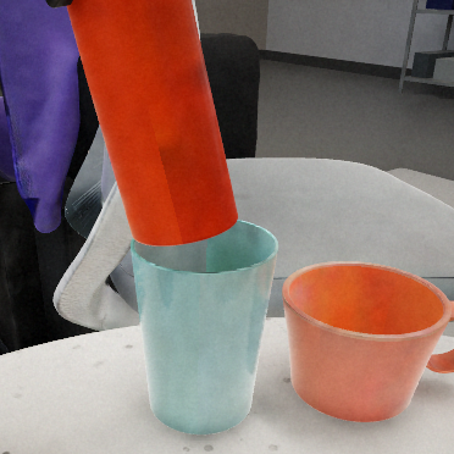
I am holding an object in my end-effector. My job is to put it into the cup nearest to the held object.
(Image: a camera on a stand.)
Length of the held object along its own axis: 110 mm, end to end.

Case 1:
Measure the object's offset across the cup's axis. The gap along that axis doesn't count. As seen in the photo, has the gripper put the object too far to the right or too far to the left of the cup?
It has put it too far to the left.

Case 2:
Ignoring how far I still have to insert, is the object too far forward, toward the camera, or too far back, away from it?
It's too far forward.

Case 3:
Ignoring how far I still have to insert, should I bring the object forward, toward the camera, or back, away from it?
I should bring it back.

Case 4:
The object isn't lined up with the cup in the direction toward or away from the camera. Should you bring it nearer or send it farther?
Farther

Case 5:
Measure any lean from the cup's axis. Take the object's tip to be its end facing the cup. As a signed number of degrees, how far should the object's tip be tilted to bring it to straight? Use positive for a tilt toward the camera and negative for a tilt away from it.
-4°

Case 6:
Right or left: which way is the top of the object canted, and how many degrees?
Left, 10 degrees

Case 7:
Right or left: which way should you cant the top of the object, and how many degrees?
Right, 10 degrees
